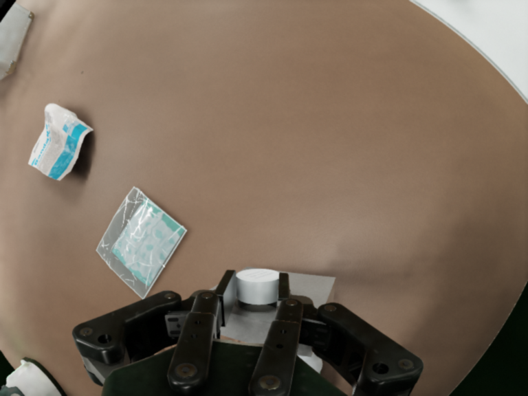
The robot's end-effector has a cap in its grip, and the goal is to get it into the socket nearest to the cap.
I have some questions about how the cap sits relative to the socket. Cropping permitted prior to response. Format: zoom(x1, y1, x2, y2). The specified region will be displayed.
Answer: zoom(230, 250, 330, 350)
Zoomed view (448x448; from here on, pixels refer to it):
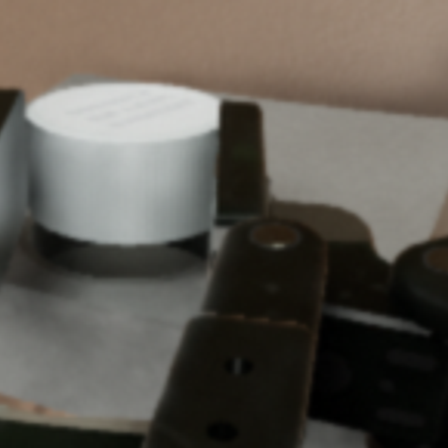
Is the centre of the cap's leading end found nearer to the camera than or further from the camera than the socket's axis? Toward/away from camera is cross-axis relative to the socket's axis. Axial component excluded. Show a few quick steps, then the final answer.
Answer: Leading end at (129, 206), socket at (126, 233)
Gap along the axis ≈ 8.9 mm
Pushed straight in, it lands at (129, 257)
Its miss has a component of 24.5 px nearer to the camera
Scale that way ≈ 2.9 px/mm
Offset = 24.5 / 2.9 = 8.4 mm
Answer: Nearer
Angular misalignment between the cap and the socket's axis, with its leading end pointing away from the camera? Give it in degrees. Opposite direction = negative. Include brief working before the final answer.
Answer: Leading end at (129, 206)
10 mm back along its center line: (129, 144)
If it were straight, that would be at (128, 145)
The difference has a component of 2.0 px further from the camera
At about 2.55 px/mm, that's 2.0 / 2.55 = 0.8 mm
Its tail end leans asin(0.8 / 10) = 5° that way, so its leading end points nearer to the camera
Answer: -5
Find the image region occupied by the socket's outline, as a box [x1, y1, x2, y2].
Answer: [29, 193, 222, 279]
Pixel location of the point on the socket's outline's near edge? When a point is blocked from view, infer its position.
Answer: (126, 279)
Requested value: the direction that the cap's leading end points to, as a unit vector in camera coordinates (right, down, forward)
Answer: [0.00, 1.00, -0.03]
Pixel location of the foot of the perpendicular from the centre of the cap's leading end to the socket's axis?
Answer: (126, 183)
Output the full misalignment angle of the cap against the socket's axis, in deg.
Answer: 4°
